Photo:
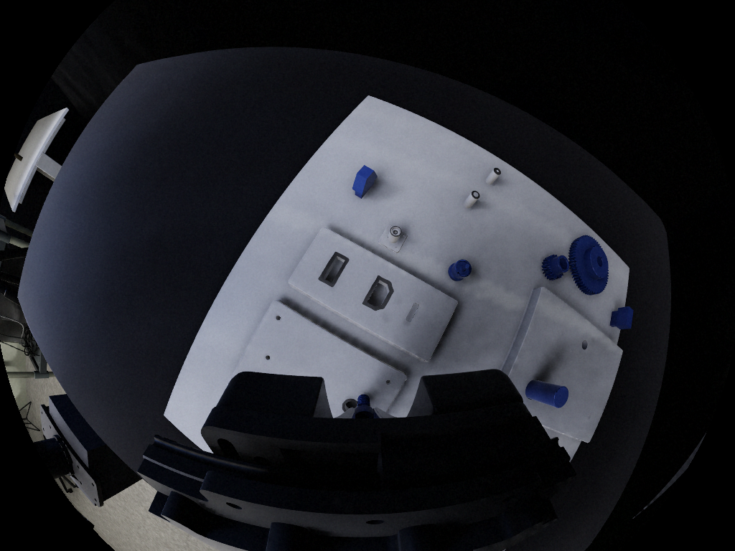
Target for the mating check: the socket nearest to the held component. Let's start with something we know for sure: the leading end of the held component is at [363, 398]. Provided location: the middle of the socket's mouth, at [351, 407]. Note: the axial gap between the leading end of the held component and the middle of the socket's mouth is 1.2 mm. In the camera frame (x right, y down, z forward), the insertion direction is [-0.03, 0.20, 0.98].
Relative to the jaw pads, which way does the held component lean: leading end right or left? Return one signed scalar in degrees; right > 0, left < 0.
0
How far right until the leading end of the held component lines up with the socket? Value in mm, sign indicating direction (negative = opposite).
-9
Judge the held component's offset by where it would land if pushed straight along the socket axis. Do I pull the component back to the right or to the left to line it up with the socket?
left
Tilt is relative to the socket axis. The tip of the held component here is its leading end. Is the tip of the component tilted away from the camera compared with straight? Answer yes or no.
no
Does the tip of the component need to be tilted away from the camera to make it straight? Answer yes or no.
yes
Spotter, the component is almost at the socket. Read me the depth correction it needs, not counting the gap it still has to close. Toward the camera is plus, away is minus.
-7 mm
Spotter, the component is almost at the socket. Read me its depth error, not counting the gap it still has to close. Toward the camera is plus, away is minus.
+7 mm
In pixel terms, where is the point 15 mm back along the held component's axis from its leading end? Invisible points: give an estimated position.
[363, 409]
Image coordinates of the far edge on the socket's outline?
[351, 412]
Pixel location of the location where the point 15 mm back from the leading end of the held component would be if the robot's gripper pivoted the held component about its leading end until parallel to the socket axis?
[364, 405]
